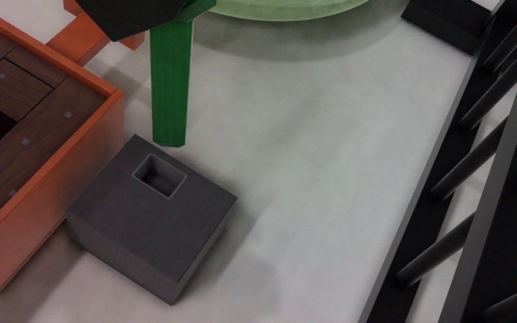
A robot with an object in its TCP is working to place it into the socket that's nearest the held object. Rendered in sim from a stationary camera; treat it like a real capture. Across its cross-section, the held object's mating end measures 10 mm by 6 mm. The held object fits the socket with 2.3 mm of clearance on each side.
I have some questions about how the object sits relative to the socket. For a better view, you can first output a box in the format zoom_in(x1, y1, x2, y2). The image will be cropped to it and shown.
zoom_in(90, 70, 250, 230)
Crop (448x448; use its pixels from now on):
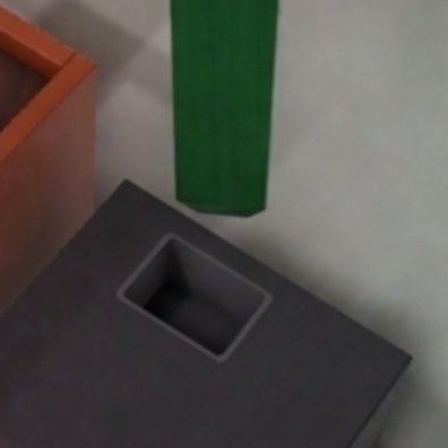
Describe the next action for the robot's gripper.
Swing the object's rear end 4 degrees right, pivoting on its bottom. Roll it 28 degrees clockwise, as seen from its rear end. Move the object 1.8 mm left. Then slide it straight in.
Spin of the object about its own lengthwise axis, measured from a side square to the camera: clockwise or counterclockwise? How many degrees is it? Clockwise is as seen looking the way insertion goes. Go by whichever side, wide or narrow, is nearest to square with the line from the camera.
Clockwise, 6 degrees
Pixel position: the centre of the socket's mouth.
(195, 296)
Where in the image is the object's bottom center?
(223, 208)
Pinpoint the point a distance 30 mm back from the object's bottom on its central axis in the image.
(227, 38)
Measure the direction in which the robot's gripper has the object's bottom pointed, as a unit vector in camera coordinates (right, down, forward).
[-0.14, 0.53, 0.84]
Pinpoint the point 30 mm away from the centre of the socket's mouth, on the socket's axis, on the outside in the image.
(213, 164)
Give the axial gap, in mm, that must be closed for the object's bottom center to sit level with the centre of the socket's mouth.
22.8 mm
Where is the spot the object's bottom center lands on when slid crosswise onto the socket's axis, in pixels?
(208, 199)
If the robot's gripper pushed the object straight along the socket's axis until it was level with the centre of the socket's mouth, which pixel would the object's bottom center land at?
(208, 304)
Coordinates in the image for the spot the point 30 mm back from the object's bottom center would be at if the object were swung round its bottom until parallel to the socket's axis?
(249, 46)
